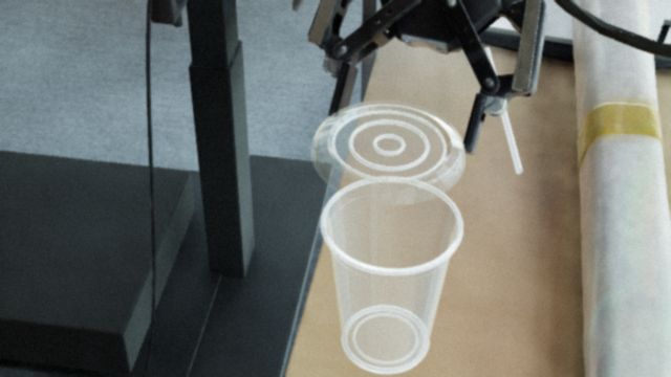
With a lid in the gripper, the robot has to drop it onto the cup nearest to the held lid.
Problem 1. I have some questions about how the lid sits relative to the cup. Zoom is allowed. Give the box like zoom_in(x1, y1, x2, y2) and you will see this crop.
zoom_in(270, 80, 560, 370)
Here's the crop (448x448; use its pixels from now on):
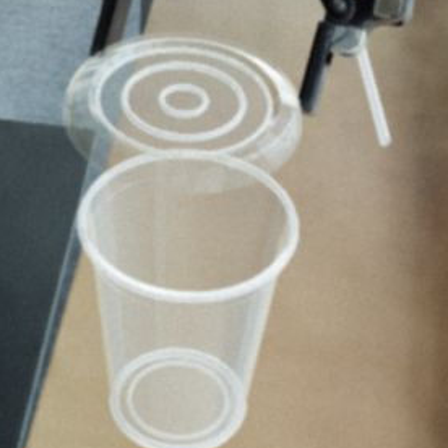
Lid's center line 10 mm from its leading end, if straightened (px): (183, 96)
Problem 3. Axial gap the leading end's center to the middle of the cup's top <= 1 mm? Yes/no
No
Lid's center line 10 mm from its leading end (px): (183, 96)
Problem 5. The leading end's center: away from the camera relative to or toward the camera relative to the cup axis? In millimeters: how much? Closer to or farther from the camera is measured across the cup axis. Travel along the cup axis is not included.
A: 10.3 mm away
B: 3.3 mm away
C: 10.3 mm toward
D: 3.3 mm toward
A
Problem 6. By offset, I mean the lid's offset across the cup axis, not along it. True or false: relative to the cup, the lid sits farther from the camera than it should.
True
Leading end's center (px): (182, 116)
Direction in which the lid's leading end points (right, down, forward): [-0.03, 0.76, 0.64]
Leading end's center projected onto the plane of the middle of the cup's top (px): (178, 202)
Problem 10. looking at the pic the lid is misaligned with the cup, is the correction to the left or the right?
to the right
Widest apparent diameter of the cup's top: 221 px
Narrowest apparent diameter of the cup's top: 148 px
